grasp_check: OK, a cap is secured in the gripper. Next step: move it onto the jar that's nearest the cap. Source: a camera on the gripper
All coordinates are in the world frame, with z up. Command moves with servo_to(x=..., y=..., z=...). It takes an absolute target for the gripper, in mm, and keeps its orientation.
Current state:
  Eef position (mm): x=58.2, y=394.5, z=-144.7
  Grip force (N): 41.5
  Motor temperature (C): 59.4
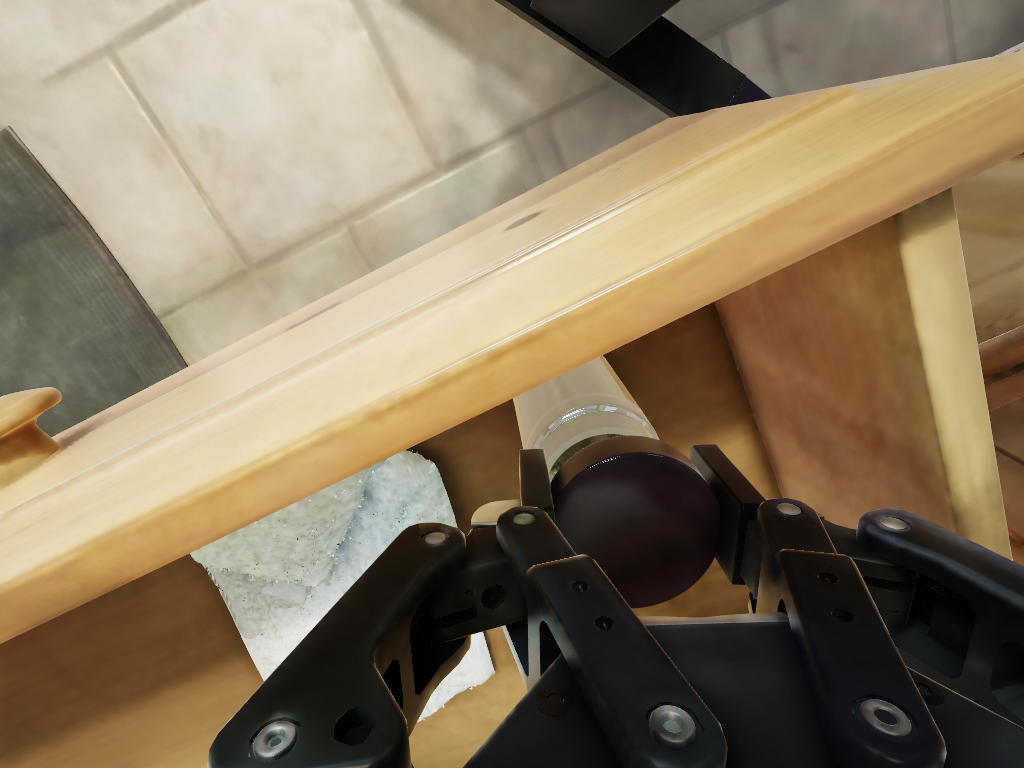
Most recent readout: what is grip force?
41.5 N

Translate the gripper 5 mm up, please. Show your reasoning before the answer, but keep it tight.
Now at x=58.2, y=394.5, z=-144.7
Move by x=0.0, y=0.0, z=5.0
x: 58.2 + 0.0 = 58.2
y: 394.5 + 0.0 = 394.5
z: -144.7 + 5.0 = -139.7
Answer: servo_to(x=58.2, y=394.5, z=-139.7)

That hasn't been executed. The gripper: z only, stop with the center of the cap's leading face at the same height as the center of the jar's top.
servo_to(x=58.2, y=394.5, z=-155.3)
